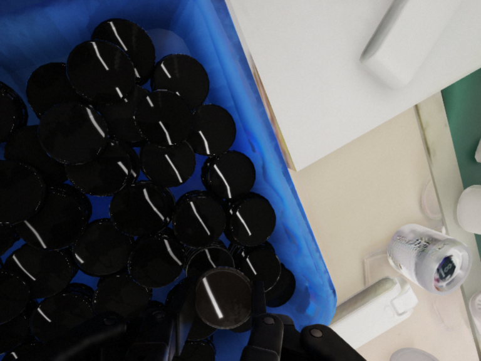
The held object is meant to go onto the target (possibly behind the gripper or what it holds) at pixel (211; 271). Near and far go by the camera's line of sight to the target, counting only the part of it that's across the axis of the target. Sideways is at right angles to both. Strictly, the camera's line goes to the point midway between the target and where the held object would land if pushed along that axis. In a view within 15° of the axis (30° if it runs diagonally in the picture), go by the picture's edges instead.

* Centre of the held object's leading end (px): [224, 296]
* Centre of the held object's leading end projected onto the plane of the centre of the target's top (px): [211, 269]

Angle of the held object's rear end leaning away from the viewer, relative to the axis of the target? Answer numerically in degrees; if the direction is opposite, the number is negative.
-13.6

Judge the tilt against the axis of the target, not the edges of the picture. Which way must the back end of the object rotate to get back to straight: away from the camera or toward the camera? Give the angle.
Away from the camera, 13.6°

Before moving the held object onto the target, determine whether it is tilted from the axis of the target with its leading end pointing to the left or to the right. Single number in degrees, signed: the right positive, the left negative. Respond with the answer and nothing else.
18.2

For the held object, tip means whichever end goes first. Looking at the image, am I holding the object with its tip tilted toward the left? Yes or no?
No

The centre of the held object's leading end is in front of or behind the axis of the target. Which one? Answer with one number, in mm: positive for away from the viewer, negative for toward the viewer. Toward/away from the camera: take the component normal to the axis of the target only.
-1.6
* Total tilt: 22.6 degrees
